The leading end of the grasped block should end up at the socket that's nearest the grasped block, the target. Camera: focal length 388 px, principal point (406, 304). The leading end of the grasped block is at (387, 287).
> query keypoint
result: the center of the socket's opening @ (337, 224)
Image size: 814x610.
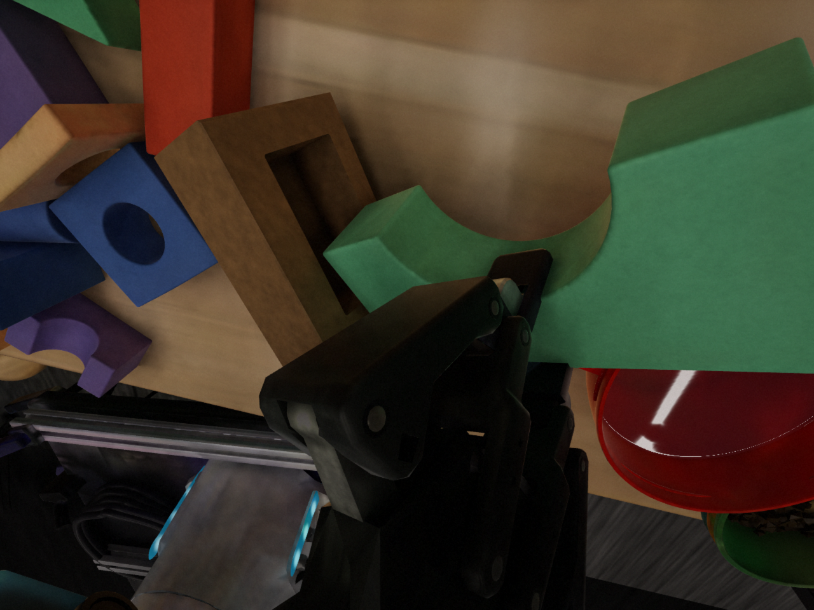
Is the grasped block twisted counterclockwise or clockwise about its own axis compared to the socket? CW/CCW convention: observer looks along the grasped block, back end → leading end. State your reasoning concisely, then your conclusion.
Across its leading end, its midline runs from (343, 228) to (424, 336)
Matched to the socket, that would run from (354, 219) to (416, 346)
So it's rolled about 13° counterclockwise
Answer: counterclockwise
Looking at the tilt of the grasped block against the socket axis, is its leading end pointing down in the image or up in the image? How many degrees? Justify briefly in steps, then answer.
Leading end at (387, 287)
50 mm back along its center line: (469, 273)
If it were straight, that would be at (474, 274)
The difference has a component of 2.6 px up in the image
At about 2.34 px/mm, that's 2.6 / 2.34 = 1.1 mm
Its back end leans asin(1.1 / 50) = 1° that way, so its leading end points down in the image
Answer: down, 1 degree
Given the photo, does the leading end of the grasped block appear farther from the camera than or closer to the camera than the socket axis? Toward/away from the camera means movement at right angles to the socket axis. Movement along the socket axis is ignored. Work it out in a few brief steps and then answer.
Leading end at (387, 287), socket at (337, 224)
Gap along the axis ≈ 4.8 mm
Pushed straight in, it lands at (380, 288)
Its miss has a component of 27.4 px farther from the camera
Scale that way ≈ 1.43 px/mm
Offset = 27.4 / 1.43 = 19.2 mm
Answer: farther
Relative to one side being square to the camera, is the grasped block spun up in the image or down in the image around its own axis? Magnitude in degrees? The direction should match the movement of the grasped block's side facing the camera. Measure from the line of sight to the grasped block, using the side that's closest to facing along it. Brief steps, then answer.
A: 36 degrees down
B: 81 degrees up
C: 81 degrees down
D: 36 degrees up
Across its leading end, its midline runs from (343, 228) to (424, 336)
Square to the camera, that would run from (375, 214) to (399, 358)
So it's rolled about 36° down in the image
Answer: A
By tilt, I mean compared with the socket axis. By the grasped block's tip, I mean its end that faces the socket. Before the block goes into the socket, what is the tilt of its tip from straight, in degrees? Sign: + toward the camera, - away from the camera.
-4°
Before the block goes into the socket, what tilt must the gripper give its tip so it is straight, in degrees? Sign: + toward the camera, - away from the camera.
+4°
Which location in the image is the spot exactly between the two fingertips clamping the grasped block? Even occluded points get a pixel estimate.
(539, 290)
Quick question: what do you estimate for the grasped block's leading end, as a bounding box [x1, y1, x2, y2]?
[319, 204, 438, 363]
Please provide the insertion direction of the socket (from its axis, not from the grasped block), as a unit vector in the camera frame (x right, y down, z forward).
[-0.77, 0.07, 0.63]
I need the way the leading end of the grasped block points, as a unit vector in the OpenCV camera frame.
[-0.73, 0.08, 0.68]
